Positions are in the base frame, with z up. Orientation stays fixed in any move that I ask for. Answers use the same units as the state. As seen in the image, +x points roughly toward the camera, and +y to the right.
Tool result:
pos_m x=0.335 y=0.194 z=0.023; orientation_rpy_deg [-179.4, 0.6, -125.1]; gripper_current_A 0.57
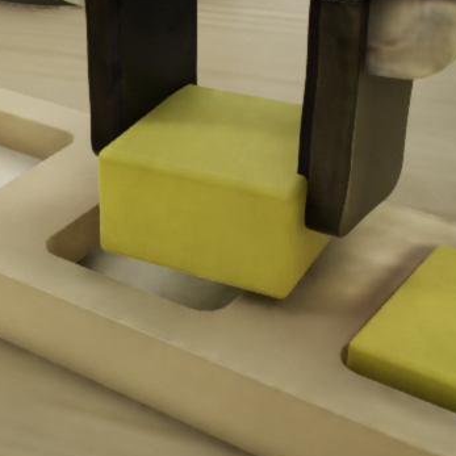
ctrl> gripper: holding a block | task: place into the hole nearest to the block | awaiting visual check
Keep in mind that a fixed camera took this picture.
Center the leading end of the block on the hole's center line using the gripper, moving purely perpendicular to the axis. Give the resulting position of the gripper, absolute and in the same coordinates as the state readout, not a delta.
x=0.332 y=0.187 z=0.023
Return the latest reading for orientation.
[-179.4, 0.6, -125.1]
